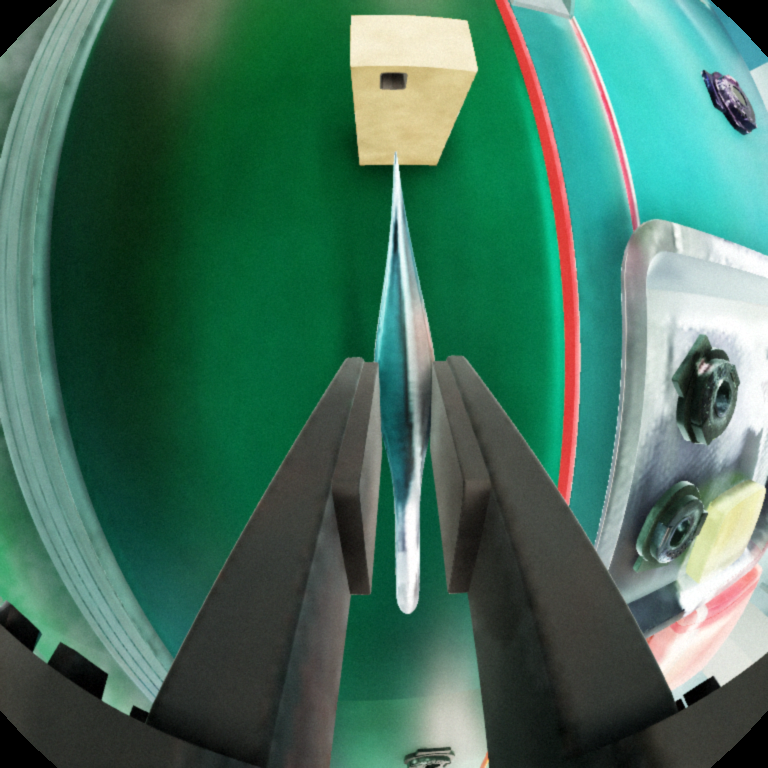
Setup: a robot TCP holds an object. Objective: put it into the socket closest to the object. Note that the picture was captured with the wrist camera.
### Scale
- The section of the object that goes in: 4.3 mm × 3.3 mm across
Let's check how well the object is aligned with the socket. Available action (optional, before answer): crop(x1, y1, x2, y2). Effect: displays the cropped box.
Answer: crop(220, 10, 490, 280)
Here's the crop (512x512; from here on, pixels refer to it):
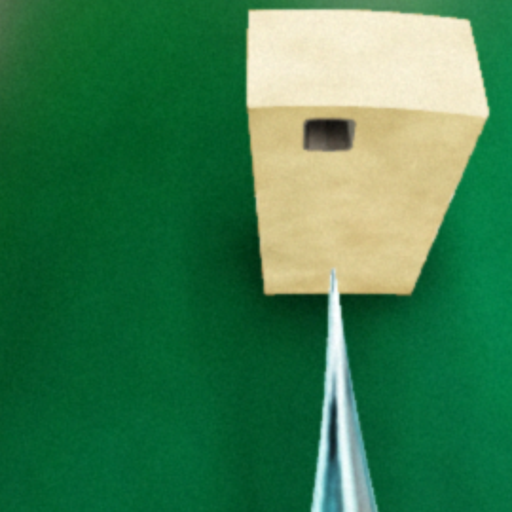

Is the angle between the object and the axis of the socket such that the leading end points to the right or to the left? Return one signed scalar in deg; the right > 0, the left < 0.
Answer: -0.4

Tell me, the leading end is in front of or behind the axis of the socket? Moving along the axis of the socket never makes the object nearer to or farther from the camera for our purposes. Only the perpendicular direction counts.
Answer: in front

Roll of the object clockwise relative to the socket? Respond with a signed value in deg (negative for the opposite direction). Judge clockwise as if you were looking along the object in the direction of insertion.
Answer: 0.5

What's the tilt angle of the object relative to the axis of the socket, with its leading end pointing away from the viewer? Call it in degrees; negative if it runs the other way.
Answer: -1.9

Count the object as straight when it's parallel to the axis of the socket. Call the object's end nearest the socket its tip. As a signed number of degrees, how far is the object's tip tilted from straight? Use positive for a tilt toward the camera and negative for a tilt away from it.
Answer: +1.9°

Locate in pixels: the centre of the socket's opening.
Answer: [328, 135]

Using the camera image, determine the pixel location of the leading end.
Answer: [332, 273]

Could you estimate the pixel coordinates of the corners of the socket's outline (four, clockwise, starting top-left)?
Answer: [306, 119], [353, 120], [349, 150], [305, 149]

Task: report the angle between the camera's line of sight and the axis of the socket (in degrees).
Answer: 50.7°

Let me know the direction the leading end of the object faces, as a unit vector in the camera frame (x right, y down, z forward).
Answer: [-0.04, -0.98, -0.21]

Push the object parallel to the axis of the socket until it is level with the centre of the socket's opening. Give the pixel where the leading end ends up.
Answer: [324, 128]

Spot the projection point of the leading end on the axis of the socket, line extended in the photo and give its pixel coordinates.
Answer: [336, 279]
